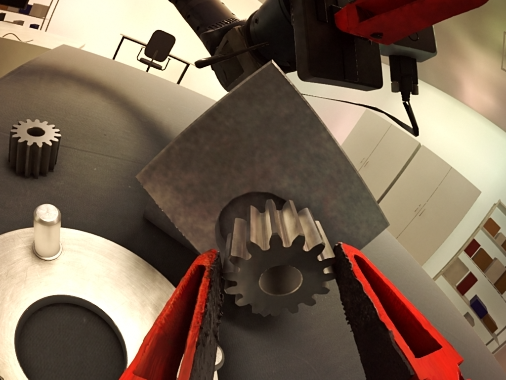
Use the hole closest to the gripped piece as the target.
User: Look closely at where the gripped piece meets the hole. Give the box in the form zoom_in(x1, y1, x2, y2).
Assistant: zoom_in(180, 130, 380, 330)
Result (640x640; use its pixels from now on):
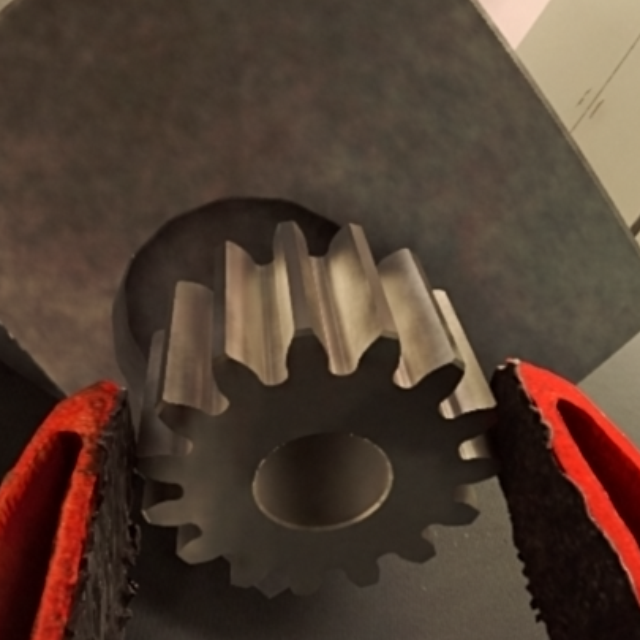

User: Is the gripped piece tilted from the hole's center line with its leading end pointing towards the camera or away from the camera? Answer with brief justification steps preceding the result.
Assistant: Leading end at (304, 356)
20 mm back along its center line: (318, 453)
If it were straight, that would be at (319, 422)
The difference has a component of 32.1 px away from the camera
At about 7.37 px/mm, that's 32.1 / 7.37 = 4.4 mm
Its rear end leans asin(4.4 / 20) = 13° that way, so its leading end points towards the camera
=> Towards

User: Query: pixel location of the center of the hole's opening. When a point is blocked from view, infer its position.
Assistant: (249, 332)

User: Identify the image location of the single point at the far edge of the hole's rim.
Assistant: (266, 451)

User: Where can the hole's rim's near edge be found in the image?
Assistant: (229, 196)

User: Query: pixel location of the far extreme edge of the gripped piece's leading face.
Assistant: (317, 465)

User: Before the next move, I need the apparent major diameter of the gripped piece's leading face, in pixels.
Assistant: 300

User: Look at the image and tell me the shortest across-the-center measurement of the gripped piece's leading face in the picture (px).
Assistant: 245

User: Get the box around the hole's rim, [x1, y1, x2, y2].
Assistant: [112, 196, 386, 451]

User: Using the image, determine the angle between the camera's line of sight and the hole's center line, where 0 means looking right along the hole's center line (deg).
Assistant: 21

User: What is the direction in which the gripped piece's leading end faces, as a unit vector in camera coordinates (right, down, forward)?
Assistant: [-0.01, -0.39, 0.92]

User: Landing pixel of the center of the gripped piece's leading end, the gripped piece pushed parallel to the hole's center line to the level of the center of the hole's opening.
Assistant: (297, 323)
